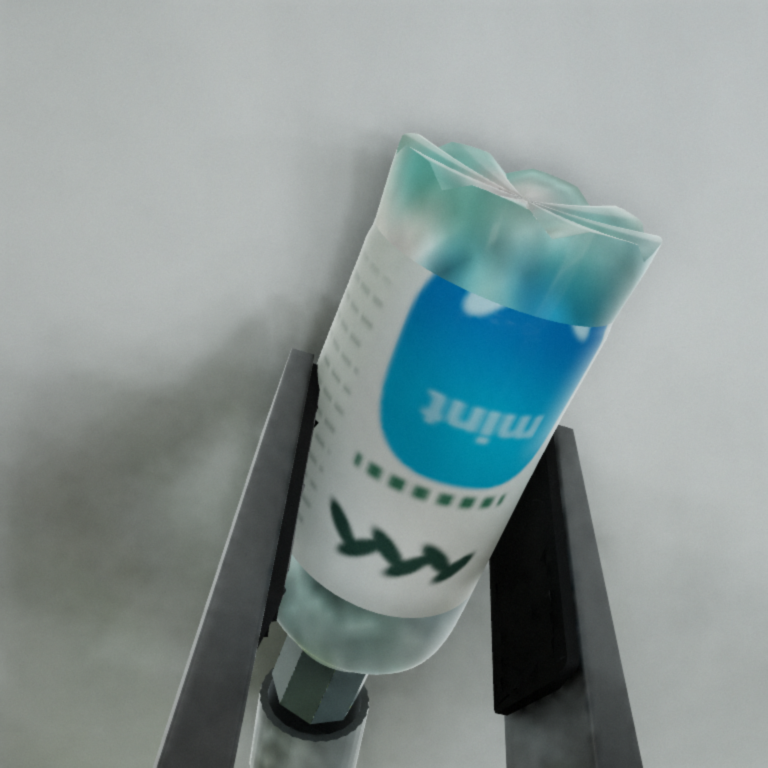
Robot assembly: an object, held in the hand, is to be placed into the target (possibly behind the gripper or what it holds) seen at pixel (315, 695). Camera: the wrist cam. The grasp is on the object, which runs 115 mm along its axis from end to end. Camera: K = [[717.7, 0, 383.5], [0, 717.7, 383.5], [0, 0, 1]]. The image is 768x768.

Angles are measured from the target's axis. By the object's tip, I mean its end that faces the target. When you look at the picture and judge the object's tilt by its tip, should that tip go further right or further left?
The tip should go further right.
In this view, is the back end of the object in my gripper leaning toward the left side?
No
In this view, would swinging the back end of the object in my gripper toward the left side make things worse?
No
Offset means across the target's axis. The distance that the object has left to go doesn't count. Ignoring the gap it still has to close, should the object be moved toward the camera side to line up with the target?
No
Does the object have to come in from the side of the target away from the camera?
No
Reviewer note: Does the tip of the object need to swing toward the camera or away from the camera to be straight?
The tip needs to swing 5° toward the camera.
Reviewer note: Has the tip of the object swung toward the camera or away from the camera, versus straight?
The tip has swung 5° away from the camera.
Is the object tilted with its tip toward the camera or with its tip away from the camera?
It's tilted 5° with its tip away from the camera.
